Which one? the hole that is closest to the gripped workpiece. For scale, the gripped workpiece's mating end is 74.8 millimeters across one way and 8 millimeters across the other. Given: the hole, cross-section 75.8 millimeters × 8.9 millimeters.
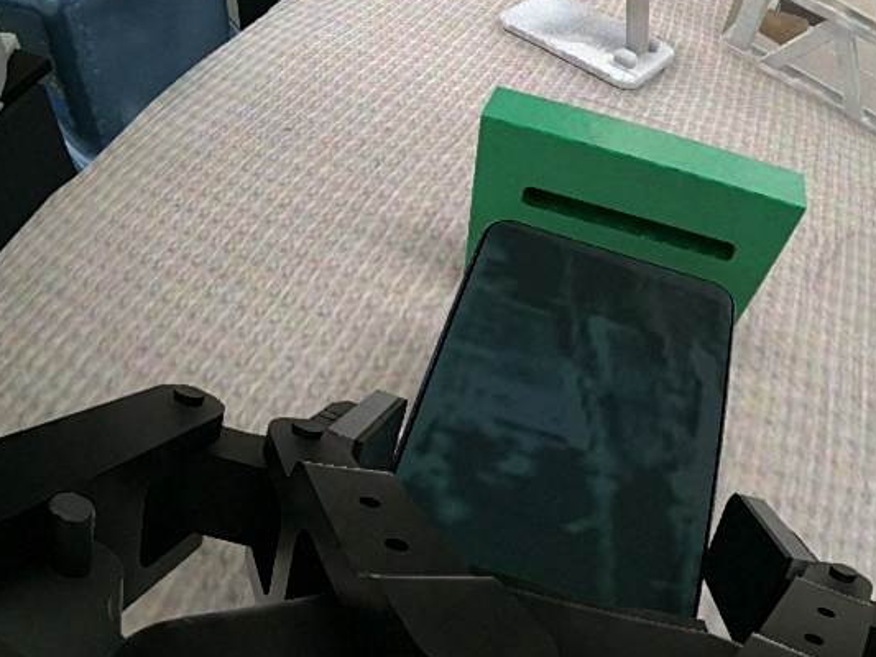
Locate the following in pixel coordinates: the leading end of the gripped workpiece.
[614, 255]
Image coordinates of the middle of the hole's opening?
[629, 224]
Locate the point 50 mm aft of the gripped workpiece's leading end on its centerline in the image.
[576, 413]
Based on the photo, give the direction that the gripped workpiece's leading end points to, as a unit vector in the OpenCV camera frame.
[0.22, -0.75, 0.63]
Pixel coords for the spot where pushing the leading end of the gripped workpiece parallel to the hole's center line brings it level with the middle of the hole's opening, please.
[630, 182]
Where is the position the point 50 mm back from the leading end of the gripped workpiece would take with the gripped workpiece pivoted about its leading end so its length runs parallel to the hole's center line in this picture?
[580, 406]
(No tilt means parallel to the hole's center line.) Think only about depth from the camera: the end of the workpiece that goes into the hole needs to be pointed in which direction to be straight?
Away from the camera
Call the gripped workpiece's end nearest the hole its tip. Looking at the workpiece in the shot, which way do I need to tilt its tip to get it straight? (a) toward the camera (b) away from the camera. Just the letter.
b
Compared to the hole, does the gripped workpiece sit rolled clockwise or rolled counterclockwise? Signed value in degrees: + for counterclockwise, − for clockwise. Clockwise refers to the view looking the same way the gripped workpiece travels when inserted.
-2
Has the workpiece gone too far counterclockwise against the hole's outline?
No
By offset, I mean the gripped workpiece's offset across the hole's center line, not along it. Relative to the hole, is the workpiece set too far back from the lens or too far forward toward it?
Too far forward toward the lens, 18.2 mm.
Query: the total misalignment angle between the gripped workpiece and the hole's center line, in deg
5°
